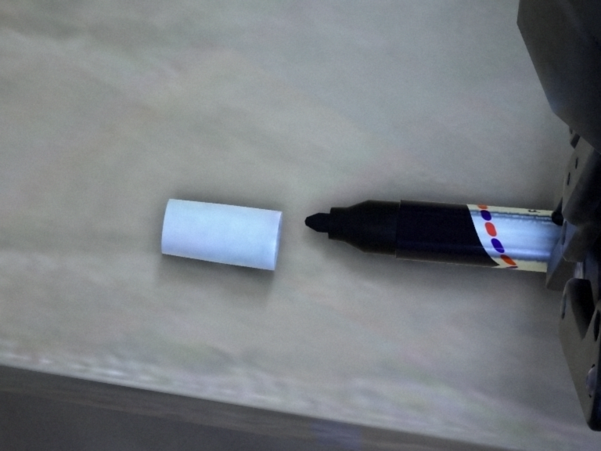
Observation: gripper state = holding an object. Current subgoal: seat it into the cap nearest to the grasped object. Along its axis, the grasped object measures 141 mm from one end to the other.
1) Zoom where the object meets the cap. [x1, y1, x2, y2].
[230, 120, 420, 310]
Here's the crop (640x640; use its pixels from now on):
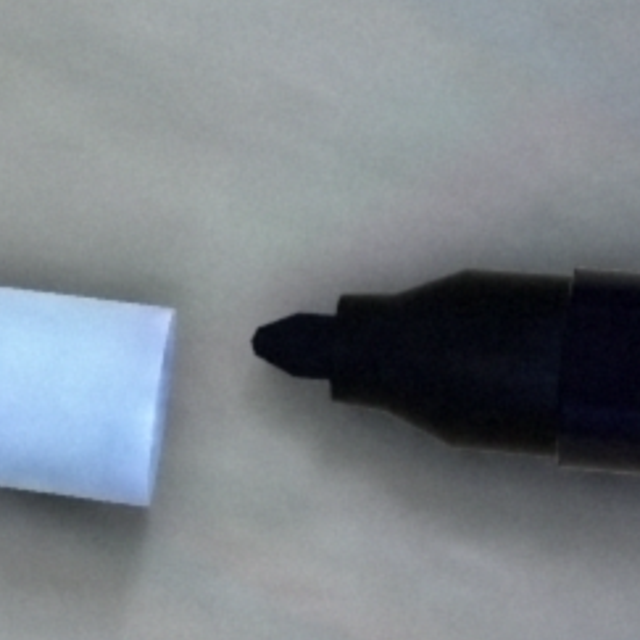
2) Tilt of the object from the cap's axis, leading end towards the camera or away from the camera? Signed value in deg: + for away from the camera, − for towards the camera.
5
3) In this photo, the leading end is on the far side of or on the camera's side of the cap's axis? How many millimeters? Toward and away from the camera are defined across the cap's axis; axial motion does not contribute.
Hard to tell from this view: somewhere between 2.0 mm to the far side and 17.0 mm to the far side. A closer look or another angle would help.
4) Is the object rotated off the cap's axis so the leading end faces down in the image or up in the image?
down
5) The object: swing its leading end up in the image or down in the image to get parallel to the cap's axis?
up
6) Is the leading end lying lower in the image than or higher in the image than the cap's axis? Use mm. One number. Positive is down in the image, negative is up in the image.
-5.7
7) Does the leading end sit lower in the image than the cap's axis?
no
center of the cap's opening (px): (161, 407)
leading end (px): (250, 340)
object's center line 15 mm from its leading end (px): (454, 358)
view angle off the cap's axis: 87 degrees
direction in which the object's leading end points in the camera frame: [-0.99, -0.08, 0.12]
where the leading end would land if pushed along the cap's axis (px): (176, 330)
